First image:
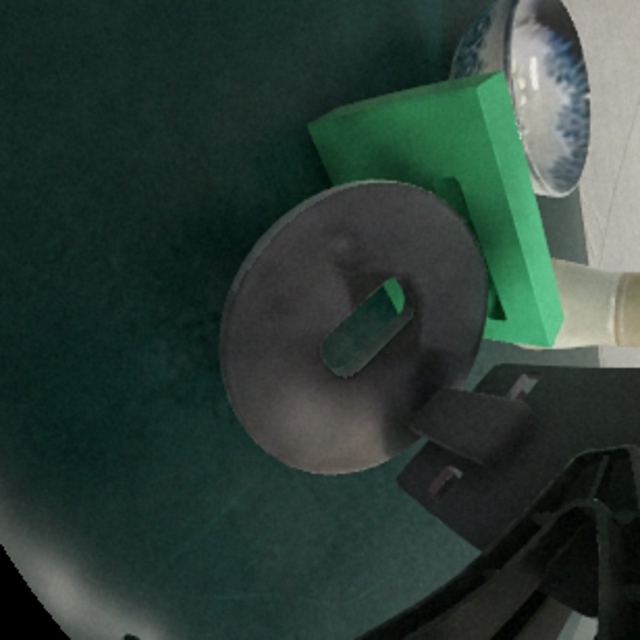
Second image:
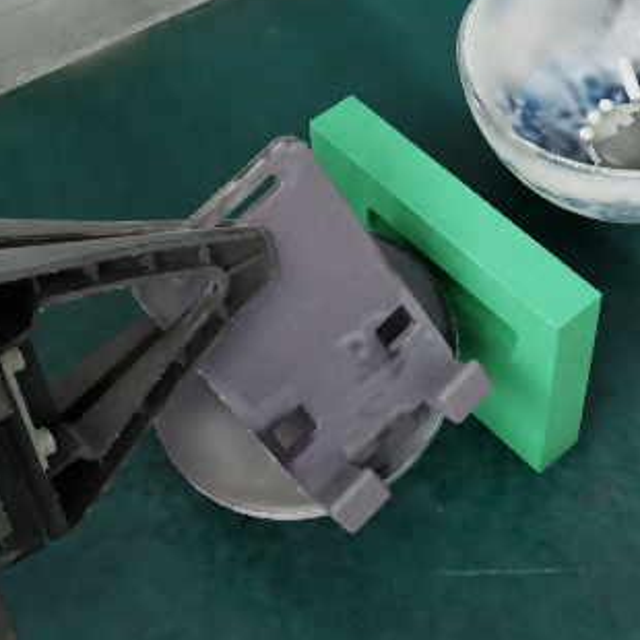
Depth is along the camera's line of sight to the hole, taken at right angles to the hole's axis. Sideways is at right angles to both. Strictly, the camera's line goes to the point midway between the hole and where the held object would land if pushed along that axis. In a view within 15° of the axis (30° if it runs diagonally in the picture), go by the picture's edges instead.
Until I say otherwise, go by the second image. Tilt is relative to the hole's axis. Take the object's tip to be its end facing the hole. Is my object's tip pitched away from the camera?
No.
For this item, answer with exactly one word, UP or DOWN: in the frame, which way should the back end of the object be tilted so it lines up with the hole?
UP
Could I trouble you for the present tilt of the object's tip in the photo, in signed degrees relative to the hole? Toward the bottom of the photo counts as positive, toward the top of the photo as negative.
-8°
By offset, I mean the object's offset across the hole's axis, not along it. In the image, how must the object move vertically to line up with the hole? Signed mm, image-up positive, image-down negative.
-9 mm
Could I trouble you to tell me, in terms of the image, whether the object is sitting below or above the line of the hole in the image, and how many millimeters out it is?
Above, 9 mm
